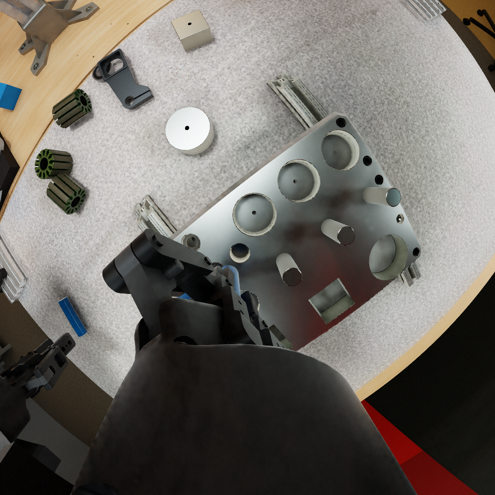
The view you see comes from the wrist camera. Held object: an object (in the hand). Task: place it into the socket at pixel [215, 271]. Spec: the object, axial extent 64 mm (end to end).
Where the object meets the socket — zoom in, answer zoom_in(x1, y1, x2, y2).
zoom_in(200, 230, 300, 330)
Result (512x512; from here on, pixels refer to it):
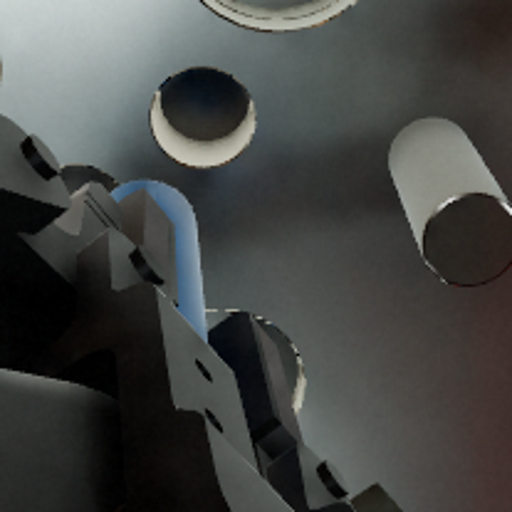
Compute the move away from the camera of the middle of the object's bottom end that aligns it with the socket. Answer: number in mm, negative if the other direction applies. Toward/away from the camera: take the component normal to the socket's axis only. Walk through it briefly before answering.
Leading end at [145, 227], socket at [77, 213]
Gap along the axis ≈ 10.2 mm
Pushed straight in, it lands at [149, 208]
Its miss has a component of 25.9 px toward the camera
Scale that way ≈ 5.08 px/mm
Offset = 25.9 / 5.08 = 5.1 mm
So: 5.1
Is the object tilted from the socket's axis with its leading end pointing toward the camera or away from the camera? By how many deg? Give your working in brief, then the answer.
Leading end at [145, 227]
10 mm back along its center line: [144, 246]
If it were straight, that would be at [140, 246]
The difference has a component of 1.7 px toward the camera
At about 5.5 px/mm, that's 1.7 / 5.5 = 0.3 mm
Its rear end leans asin(0.3 / 10) = 2° that way, so its leading end points away from the camera
So: Away, 2 deg
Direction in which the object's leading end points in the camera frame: [-0.06, -0.22, 0.97]
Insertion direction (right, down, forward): [0.00, -0.23, 0.97]
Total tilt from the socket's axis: 4 deg
